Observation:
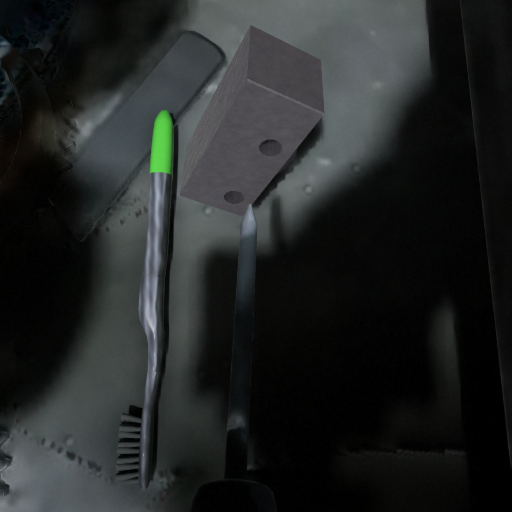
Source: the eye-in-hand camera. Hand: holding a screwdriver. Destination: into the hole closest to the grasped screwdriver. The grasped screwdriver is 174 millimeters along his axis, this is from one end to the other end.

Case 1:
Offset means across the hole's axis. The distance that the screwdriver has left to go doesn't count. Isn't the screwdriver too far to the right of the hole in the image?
No
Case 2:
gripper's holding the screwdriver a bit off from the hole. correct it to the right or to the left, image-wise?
to the right
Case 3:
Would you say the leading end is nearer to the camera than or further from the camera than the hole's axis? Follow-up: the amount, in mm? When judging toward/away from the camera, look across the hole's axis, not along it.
nearer, 2.0 mm
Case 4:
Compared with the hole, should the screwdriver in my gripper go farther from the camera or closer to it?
It should go farther from the camera.
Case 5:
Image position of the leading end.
(250, 204)
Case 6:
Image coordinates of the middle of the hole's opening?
(270, 148)
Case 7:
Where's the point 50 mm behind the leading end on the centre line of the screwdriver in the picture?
(243, 356)
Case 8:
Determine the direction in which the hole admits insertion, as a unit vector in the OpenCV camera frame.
[0.03, -0.84, 0.55]
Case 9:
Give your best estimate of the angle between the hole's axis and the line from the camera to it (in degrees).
44.3°
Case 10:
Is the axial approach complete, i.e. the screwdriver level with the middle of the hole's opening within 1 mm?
no
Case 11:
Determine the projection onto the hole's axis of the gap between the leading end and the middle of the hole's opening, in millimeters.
27.3 mm
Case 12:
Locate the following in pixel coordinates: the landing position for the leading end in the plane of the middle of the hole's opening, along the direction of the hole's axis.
(252, 143)
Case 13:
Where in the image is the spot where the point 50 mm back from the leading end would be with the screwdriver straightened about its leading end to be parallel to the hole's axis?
(242, 356)
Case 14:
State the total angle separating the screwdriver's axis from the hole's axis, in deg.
0.0°
